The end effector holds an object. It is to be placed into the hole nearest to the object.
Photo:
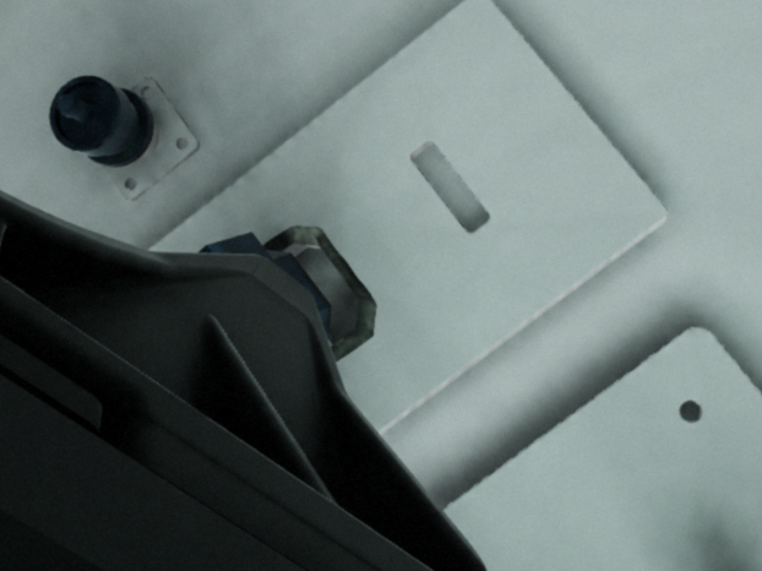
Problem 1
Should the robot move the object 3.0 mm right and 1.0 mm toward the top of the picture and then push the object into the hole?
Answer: Not yet. Tilt the object's tail end 9° right and 13° toward the top of the picture, pivoting on its leading end. Then make that move, and push it straight in.
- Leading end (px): (292, 294)
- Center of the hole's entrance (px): (316, 290)
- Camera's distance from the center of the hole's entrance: 21.3 cm
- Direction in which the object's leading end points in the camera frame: [0.40, -0.07, 0.91]
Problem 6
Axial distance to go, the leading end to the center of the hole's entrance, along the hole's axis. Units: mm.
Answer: Hard to tell when looking along the axis: probably 0 to 11 mm. A side view would settle it.
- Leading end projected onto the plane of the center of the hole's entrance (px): (299, 296)
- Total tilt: 16°
